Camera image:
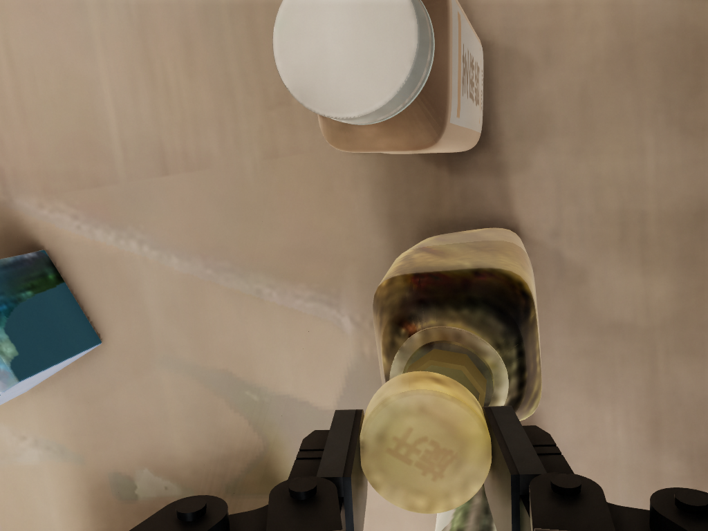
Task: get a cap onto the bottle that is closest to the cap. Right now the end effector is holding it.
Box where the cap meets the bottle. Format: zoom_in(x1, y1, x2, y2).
zoom_in(290, 240, 560, 510)
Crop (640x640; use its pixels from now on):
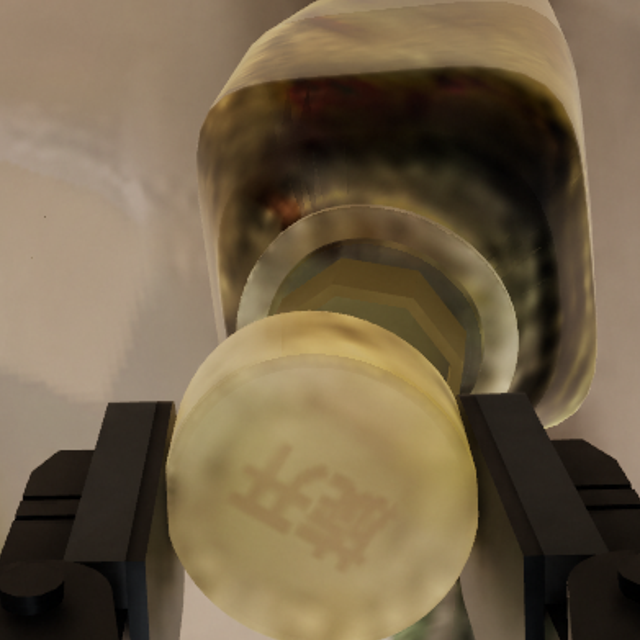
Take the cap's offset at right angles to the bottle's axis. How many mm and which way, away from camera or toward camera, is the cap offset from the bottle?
2 mm toward the camera.
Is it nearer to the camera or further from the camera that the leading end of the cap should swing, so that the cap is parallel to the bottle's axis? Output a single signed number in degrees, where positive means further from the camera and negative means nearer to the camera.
-8.2
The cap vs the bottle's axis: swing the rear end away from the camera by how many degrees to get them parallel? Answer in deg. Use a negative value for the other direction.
8.2
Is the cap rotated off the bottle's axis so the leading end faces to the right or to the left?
left
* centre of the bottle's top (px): (360, 381)
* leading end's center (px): (317, 447)
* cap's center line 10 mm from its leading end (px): (323, 482)
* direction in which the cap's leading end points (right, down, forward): [0.06, -0.07, 1.00]
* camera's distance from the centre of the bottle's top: 18.0 cm
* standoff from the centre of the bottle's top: 25 mm
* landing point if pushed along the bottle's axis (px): (343, 358)
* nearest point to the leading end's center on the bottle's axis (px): (336, 475)
